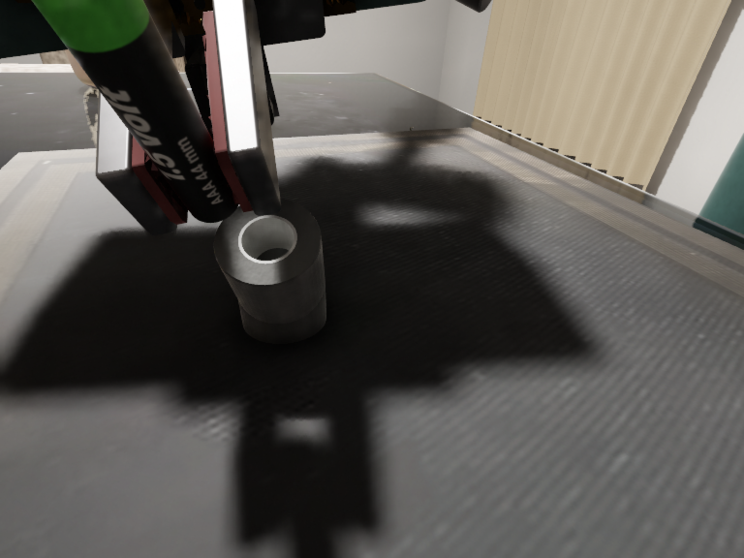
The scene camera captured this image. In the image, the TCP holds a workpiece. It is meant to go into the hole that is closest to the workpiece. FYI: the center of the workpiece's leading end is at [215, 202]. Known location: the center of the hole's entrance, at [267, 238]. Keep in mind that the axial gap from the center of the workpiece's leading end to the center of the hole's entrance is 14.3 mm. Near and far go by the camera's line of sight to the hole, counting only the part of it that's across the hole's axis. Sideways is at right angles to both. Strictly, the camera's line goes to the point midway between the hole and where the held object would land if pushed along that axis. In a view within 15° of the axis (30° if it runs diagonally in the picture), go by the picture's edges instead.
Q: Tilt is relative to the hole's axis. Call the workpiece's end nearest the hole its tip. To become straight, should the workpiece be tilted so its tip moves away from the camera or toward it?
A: It should be tilted so its tip moves toward the camera.
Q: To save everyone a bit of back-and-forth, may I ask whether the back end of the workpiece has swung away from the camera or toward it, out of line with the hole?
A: Toward
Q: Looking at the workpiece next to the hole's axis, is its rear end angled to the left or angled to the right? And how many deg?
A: left, 4 deg
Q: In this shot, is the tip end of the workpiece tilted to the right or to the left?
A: It's tilted to the right.
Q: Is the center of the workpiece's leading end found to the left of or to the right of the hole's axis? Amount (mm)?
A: left, 7.9 mm
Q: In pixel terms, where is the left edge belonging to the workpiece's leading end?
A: [190, 211]
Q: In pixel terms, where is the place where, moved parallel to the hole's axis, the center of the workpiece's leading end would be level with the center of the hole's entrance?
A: [232, 241]
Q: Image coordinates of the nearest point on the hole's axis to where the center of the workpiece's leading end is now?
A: [256, 200]
